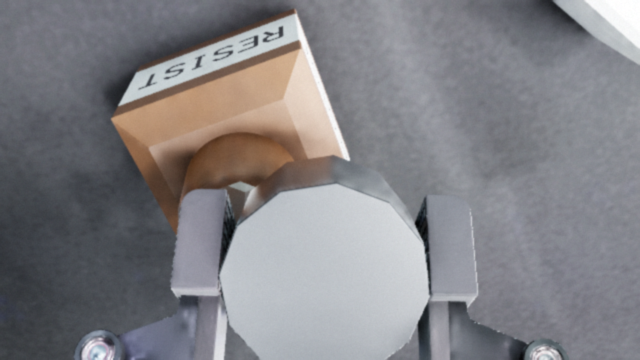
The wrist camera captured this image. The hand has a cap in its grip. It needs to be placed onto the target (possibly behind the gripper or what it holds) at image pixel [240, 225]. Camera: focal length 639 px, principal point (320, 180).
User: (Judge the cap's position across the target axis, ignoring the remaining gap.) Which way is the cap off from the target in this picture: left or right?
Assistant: right
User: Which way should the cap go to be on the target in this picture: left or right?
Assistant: left
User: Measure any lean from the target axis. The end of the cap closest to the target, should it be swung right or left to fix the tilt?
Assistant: It should be swung left.
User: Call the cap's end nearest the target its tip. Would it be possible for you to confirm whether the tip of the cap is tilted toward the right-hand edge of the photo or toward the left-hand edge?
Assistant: It is tilted toward the right-hand edge.
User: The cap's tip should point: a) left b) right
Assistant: a
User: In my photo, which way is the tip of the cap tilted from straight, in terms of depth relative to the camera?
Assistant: Away from the camera
